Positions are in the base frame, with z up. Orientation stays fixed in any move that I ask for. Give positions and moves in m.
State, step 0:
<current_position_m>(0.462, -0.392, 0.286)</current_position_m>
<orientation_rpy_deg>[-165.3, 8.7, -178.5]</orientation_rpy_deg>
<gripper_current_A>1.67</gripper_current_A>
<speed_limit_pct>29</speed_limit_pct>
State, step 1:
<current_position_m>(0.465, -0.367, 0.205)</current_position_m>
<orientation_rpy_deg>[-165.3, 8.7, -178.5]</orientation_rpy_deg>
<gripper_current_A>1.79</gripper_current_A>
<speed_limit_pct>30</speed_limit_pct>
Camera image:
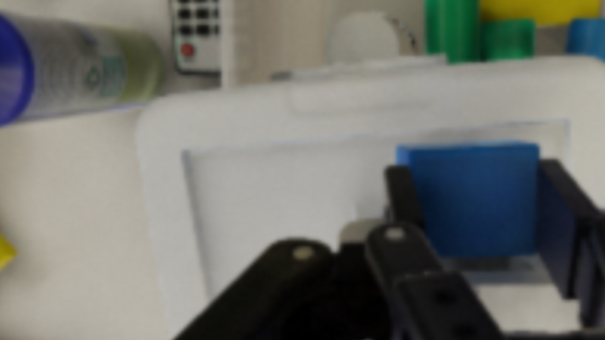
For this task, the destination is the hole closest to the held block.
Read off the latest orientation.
[-165.3, 8.7, -178.5]

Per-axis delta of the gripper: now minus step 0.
(0.003, 0.025, -0.081)

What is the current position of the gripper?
(0.465, -0.367, 0.205)
